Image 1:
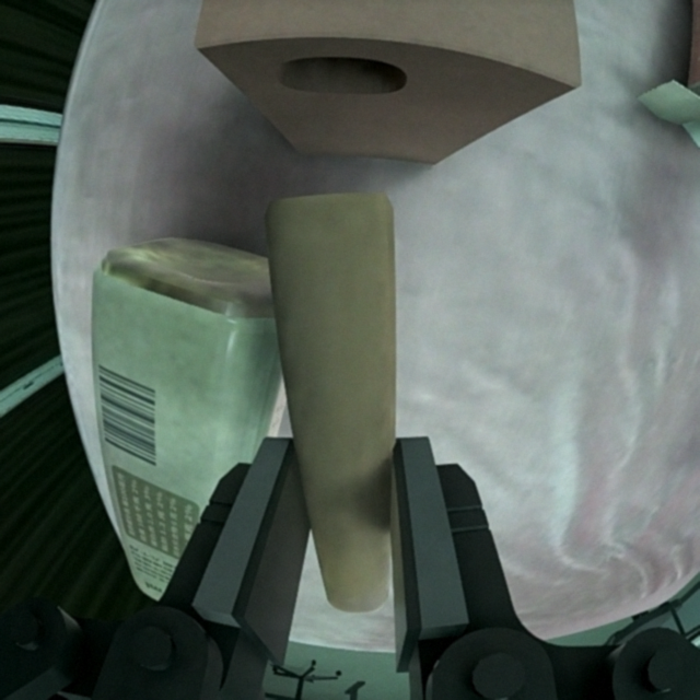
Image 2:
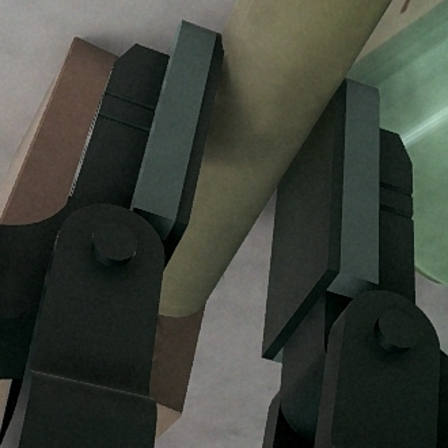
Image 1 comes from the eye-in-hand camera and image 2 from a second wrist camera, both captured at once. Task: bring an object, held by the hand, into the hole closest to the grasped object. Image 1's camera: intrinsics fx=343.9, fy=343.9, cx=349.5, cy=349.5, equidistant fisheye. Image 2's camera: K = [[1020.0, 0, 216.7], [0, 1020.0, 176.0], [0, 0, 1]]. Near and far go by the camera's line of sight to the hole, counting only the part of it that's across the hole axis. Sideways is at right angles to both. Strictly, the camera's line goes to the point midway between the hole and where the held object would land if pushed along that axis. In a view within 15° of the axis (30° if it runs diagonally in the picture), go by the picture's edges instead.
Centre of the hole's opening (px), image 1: [340, 77]
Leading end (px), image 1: [328, 196]
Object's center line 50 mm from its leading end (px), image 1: [348, 478]
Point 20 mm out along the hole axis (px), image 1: [330, 208]
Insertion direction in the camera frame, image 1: [0.07, -0.92, -0.38]
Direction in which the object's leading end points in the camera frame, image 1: [-0.05, -0.92, -0.38]
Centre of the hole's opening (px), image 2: [120, 327]
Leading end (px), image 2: [158, 284]
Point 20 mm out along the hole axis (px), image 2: [160, 278]
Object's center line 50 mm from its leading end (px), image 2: [254, 107]
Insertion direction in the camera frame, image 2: [-0.43, 0.55, 0.71]
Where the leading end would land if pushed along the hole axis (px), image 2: [122, 329]
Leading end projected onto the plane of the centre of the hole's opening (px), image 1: [337, 76]
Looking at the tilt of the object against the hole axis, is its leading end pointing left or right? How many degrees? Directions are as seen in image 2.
Right, 7°
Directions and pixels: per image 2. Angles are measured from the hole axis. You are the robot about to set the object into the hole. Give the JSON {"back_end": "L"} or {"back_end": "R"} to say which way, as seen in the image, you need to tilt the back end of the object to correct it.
{"back_end": "R"}
